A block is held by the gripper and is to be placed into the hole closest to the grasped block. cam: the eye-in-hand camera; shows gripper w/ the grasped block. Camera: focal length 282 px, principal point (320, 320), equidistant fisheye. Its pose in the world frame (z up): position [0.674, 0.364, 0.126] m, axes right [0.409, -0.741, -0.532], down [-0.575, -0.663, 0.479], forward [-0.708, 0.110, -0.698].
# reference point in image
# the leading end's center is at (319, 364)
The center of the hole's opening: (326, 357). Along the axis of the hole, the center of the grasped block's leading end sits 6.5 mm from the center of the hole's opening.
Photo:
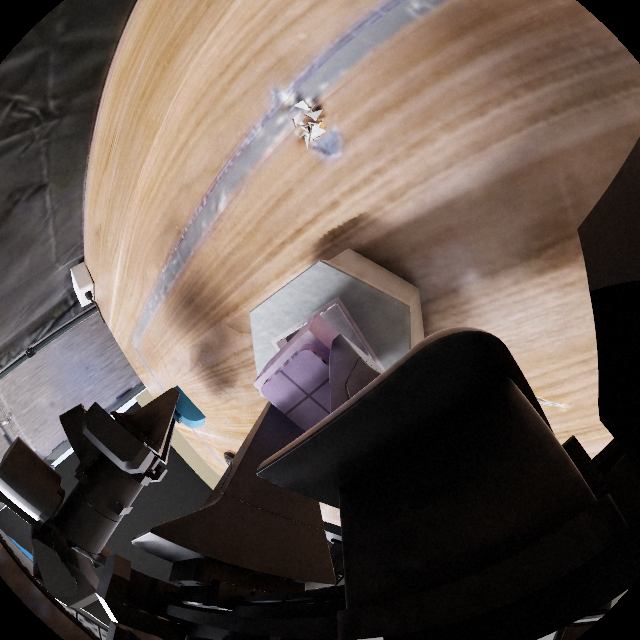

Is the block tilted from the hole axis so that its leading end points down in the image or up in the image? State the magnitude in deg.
up, 8.0°

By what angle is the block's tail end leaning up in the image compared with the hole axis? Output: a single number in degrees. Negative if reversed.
-8.0

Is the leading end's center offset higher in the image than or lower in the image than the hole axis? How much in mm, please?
lower, 1.4 mm

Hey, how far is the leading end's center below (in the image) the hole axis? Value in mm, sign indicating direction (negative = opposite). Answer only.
1.4

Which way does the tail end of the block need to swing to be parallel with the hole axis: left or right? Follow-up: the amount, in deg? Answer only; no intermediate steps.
left, 8.2°

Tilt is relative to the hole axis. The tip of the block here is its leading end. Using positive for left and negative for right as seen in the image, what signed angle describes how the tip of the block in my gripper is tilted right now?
8.2°

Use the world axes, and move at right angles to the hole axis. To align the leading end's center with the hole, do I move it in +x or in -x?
+x

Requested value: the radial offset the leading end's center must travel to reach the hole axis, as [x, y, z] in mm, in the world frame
[1.6, 0.0, -0.8]

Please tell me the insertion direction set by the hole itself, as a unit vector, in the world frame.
[-0.46, 0.00, -0.89]

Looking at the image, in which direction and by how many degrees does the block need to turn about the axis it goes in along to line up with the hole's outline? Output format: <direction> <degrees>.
clockwise 10.7

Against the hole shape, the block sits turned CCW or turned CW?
CCW
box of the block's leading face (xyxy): [267, 312, 373, 408]
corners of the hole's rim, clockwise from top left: (275, 342), (337, 302), (380, 371), (316, 404)
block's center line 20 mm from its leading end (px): (311, 390)
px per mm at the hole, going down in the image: 2.2
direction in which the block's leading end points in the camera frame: [0.14, -0.30, 0.94]
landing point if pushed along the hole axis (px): (323, 360)
